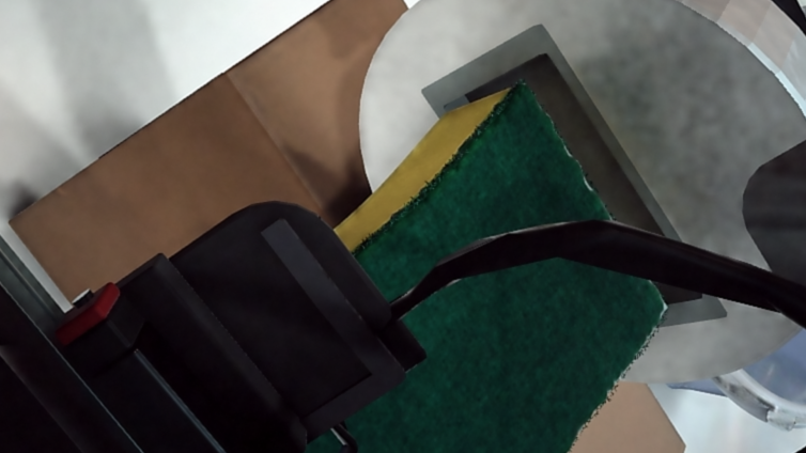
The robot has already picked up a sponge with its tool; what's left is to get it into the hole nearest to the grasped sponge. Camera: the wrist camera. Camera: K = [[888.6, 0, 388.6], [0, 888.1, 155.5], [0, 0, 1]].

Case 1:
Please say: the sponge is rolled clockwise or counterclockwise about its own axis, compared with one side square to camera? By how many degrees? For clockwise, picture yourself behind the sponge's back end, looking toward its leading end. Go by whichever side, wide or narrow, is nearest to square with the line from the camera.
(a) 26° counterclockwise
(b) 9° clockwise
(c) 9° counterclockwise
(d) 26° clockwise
d
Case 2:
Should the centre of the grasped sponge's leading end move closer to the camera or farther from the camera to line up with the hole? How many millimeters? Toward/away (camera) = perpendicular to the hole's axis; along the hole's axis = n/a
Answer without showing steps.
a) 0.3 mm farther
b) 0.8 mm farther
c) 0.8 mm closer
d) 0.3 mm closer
b
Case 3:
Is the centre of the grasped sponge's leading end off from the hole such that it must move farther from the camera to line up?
Yes
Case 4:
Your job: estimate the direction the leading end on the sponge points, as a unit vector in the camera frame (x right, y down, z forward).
[0.60, -0.55, 0.58]
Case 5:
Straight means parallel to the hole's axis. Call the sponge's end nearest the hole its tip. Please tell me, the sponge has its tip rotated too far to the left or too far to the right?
Too far to the right.
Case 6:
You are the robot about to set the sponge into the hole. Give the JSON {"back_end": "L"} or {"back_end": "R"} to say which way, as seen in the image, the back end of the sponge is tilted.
{"back_end": "L"}
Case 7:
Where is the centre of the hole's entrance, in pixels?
(569, 198)
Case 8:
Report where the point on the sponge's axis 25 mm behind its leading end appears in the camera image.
(506, 265)
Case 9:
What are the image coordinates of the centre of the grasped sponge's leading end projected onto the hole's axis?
(562, 208)
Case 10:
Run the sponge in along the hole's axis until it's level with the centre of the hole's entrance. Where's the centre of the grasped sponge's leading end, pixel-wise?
(565, 192)
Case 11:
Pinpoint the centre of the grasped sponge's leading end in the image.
(558, 203)
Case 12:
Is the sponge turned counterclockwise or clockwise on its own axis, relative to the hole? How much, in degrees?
0°
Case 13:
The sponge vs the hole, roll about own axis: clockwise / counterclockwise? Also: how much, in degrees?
0°
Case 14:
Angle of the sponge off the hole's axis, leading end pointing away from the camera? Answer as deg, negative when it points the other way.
-8
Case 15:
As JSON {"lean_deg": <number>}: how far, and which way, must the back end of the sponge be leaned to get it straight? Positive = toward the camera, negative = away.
{"lean_deg": 8}
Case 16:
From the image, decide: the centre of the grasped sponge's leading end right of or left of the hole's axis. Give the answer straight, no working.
Left
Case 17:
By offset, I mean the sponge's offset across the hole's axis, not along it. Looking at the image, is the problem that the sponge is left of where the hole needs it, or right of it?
It's left of it.
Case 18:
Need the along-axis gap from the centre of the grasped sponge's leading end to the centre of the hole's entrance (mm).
4.9
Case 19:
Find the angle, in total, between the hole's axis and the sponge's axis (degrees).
9
